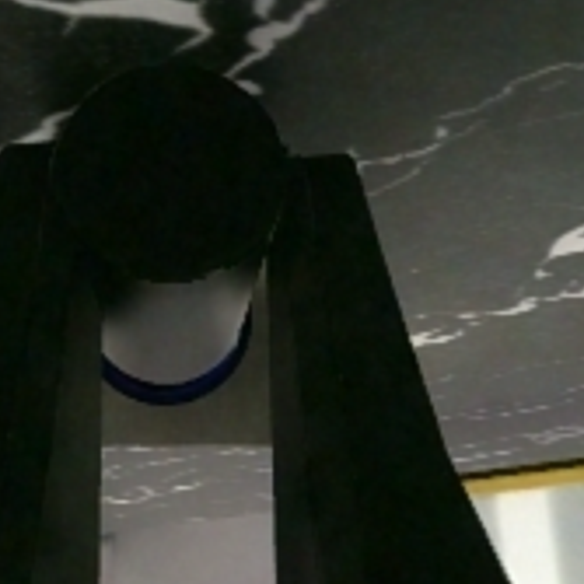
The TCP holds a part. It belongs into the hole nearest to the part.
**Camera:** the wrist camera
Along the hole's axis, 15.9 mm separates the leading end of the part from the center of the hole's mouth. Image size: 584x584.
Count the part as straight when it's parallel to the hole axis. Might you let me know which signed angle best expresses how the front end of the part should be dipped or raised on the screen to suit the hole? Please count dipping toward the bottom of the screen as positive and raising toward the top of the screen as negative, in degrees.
-10.2°
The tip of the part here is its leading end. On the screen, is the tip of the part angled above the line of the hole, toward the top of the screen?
No
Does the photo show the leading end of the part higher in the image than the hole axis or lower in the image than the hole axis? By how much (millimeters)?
0.1 mm lower
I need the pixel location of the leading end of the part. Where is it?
(165, 310)
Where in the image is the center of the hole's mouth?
(165, 318)
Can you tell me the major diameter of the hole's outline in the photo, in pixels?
153
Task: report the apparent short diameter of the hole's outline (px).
151
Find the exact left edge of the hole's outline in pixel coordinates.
(88, 318)
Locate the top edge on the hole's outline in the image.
(164, 242)
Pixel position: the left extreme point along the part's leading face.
(89, 310)
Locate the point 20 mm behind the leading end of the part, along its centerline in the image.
(167, 253)
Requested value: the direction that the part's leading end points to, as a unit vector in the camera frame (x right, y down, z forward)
[0.01, 0.29, 0.96]
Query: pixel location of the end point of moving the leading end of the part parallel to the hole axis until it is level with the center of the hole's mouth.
(164, 318)
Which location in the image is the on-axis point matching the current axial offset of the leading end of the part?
(166, 309)
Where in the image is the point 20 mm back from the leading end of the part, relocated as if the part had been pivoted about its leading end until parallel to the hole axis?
(168, 294)
